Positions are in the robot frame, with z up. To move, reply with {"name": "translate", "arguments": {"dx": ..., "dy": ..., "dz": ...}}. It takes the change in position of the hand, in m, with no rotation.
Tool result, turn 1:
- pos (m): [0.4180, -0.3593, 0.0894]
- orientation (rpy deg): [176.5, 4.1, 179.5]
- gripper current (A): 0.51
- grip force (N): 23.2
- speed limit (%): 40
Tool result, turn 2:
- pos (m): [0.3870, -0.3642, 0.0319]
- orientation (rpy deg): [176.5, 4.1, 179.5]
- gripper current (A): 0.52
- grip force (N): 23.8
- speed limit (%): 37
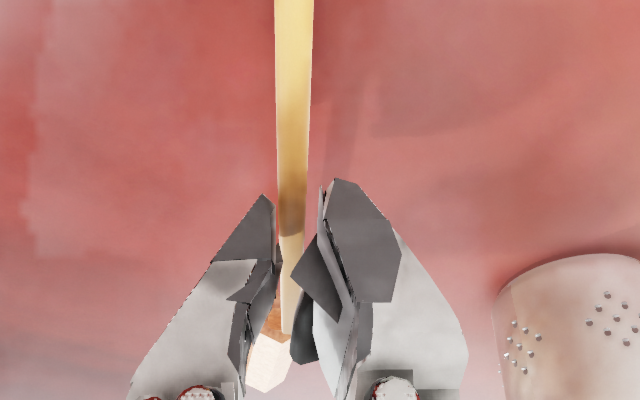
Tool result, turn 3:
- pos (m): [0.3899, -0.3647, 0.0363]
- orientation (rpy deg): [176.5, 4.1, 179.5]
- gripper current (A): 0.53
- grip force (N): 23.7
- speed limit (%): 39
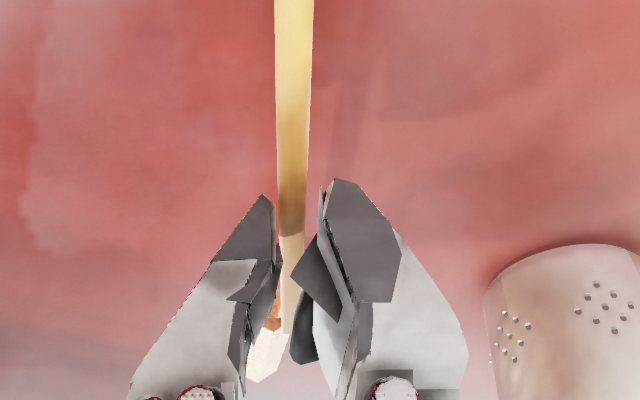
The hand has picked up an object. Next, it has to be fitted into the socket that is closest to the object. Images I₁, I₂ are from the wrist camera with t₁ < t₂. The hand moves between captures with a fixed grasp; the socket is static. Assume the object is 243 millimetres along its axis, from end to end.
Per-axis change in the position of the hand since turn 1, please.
[-0.0281, -0.0054, -0.0531]
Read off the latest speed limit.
39%
